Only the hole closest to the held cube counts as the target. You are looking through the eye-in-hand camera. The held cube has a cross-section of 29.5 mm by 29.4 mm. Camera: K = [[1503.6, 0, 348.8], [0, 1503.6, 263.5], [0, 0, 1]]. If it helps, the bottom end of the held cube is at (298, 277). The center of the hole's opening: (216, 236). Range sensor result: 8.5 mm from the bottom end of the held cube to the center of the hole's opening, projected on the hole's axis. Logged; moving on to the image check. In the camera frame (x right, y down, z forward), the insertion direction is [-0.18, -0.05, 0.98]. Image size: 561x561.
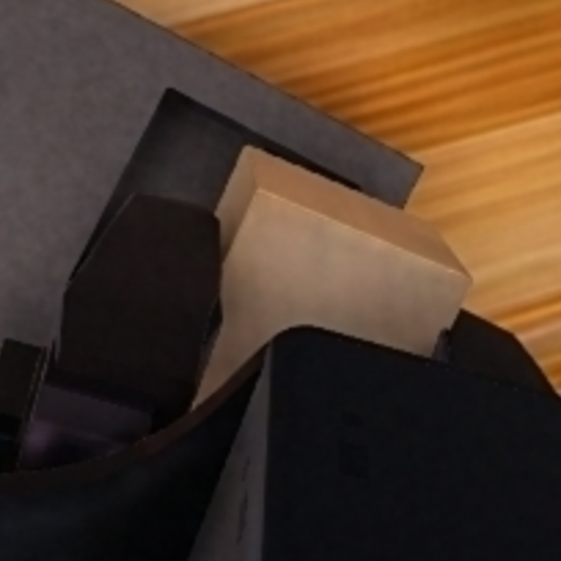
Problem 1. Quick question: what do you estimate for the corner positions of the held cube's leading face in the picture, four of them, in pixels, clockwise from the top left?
(245, 142), (434, 223), (348, 404), (161, 330)
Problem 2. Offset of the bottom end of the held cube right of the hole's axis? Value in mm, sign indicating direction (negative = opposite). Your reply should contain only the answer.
+10.8
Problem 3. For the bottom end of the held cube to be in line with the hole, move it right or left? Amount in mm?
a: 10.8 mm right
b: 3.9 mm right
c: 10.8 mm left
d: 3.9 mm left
c
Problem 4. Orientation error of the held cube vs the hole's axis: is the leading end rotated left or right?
right
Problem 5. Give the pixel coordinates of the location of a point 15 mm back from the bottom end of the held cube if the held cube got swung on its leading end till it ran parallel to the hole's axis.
(315, 284)
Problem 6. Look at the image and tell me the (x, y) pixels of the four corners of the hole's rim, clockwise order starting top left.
(167, 85), (363, 187), (264, 384), (64, 286)
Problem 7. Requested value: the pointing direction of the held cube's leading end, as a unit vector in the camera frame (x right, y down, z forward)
[-0.12, -0.26, 0.96]
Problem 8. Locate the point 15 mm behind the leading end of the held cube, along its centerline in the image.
(308, 307)
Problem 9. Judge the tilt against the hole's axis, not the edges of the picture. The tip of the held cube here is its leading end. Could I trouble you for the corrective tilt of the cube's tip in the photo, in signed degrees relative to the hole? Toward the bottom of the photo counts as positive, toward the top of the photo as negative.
+12°
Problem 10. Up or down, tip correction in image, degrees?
Down 12°
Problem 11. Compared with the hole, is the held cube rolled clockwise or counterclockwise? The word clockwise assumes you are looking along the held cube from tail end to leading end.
counterclockwise
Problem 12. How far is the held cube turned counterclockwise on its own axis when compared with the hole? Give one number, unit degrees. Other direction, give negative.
+4
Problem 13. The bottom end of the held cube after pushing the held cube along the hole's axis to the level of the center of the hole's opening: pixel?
(289, 273)
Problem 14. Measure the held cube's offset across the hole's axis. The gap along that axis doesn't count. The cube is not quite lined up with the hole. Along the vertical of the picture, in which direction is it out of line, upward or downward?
Downward
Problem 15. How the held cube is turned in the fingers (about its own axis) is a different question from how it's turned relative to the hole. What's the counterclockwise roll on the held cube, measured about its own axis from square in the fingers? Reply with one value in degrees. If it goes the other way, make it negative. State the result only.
-6
